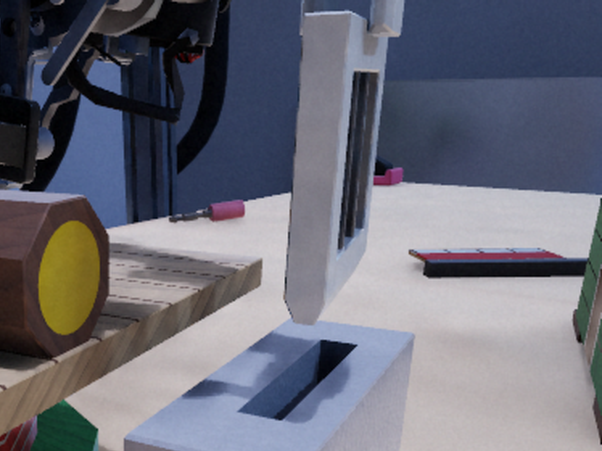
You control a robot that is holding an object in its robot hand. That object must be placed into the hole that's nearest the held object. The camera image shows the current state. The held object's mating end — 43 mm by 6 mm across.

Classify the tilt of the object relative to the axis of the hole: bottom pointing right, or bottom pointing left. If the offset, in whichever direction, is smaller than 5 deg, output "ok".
ok
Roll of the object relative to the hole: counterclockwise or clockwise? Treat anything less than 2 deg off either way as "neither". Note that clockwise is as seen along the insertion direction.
Counterclockwise
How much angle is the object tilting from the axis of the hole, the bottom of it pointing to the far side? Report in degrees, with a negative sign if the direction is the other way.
0
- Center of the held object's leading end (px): (327, 294)
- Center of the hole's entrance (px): (304, 374)
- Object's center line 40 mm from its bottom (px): (350, 36)
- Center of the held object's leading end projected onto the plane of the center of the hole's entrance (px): (320, 373)
